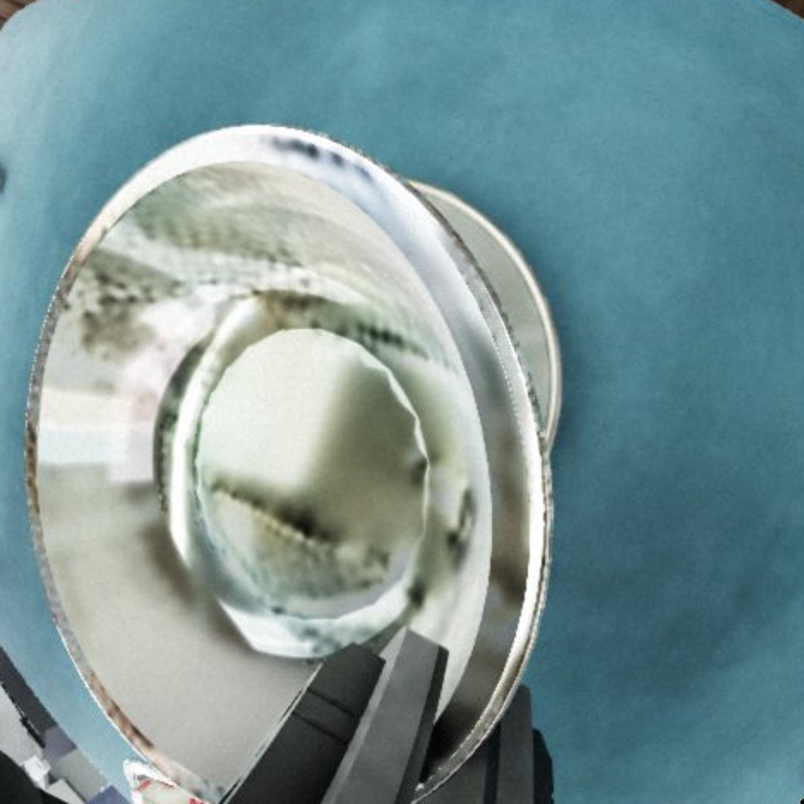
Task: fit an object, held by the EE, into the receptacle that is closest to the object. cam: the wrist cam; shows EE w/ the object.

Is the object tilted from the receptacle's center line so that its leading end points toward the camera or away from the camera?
toward
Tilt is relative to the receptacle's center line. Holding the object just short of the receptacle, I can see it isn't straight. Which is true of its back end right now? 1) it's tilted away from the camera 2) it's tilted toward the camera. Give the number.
1
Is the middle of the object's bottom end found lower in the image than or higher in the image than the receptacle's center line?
lower
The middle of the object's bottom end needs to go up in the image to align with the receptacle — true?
yes
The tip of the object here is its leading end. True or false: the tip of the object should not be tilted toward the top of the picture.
False
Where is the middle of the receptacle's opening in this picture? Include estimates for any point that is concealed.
[334, 381]
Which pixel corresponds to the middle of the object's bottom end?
[291, 477]
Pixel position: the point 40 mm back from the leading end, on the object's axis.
[149, 495]
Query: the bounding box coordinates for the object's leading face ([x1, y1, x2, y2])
[189, 313, 448, 631]
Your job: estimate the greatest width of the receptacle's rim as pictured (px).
395 px
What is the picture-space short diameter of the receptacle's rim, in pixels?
364 px
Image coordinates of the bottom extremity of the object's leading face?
[315, 632]
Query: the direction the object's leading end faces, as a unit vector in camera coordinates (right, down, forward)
[0.62, 0.05, 0.78]
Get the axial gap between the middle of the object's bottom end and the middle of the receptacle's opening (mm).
35 mm
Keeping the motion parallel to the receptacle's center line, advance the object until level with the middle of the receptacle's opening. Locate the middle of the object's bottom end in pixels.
[348, 453]
